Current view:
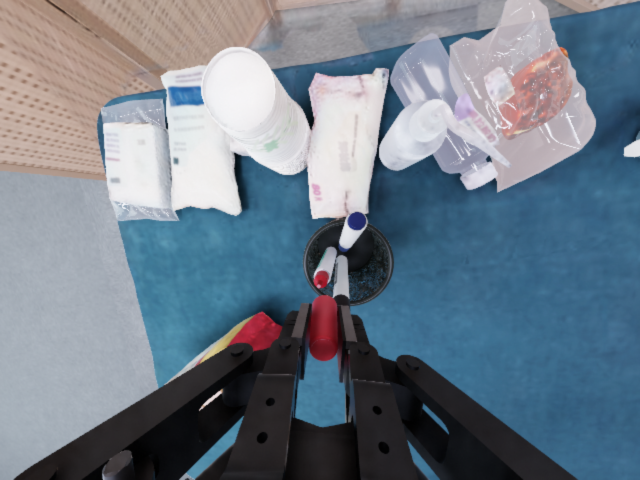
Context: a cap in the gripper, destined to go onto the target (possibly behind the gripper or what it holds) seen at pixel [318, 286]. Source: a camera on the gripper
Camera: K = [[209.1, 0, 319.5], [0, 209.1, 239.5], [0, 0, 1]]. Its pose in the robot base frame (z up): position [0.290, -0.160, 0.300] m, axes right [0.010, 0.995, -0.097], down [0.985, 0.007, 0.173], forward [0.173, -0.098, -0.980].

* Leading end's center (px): (324, 306)
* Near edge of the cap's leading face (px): (327, 295)
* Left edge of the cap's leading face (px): (312, 304)
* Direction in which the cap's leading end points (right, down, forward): [0.03, -0.17, 0.98]
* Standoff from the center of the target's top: 29 mm
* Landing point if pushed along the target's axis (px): (327, 289)
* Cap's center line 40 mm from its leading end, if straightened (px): (318, 344)
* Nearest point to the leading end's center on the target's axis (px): (314, 302)
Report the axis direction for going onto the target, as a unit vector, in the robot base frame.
[0.00, 0.00, -1.00]
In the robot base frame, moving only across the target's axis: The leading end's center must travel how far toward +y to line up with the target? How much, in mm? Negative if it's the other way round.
-7
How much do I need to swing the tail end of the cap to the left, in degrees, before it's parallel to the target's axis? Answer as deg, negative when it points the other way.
+4
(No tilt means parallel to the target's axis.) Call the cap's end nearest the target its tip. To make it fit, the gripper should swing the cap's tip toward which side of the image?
Right
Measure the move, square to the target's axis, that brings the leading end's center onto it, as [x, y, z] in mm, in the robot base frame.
[-2.9, -7.0, 0.0]
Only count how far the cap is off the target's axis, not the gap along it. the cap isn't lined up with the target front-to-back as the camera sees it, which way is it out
back, away from the camera
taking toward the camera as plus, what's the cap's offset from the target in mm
-1 mm
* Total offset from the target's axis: 8 mm
